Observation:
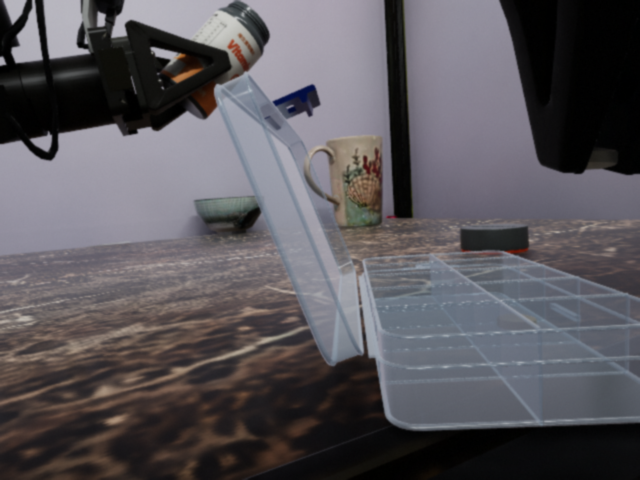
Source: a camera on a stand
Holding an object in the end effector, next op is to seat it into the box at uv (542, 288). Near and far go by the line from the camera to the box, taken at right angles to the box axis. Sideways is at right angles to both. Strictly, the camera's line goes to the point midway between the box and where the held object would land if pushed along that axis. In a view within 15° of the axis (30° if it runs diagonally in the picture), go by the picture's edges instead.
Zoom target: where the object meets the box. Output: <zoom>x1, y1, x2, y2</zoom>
<zoom>330, 140, 640, 450</zoom>
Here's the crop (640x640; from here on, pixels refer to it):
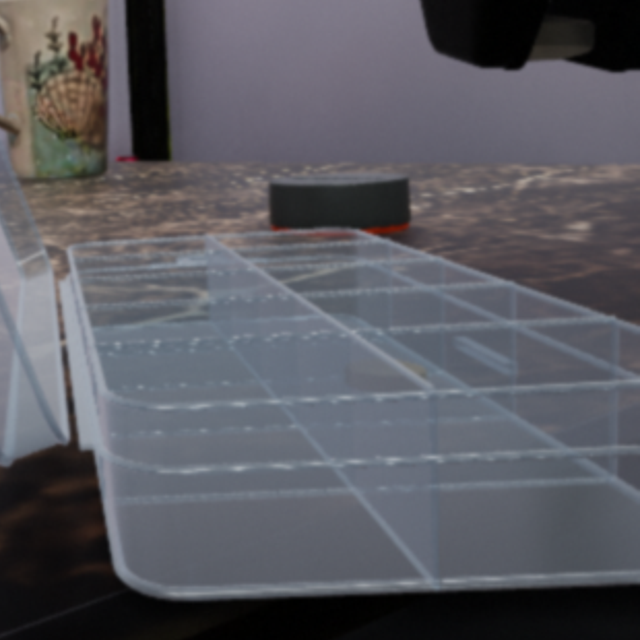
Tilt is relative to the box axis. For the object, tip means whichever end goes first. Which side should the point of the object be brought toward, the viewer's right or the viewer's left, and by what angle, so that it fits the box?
The viewer's right, 4°
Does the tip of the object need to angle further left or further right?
Further right
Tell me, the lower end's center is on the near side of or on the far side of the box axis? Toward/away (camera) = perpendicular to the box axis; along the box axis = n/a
Near side
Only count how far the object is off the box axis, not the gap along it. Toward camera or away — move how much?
15 mm away from the camera.
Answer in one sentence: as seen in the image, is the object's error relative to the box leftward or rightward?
Its error is rightward.
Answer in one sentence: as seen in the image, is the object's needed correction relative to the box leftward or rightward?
Its needed correction is leftward.
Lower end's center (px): (529, 61)
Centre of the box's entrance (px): (438, 305)
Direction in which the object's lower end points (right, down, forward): [-0.02, 1.00, 0.10]
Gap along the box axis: 31 mm
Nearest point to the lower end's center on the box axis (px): (432, 70)
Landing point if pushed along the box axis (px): (534, 335)
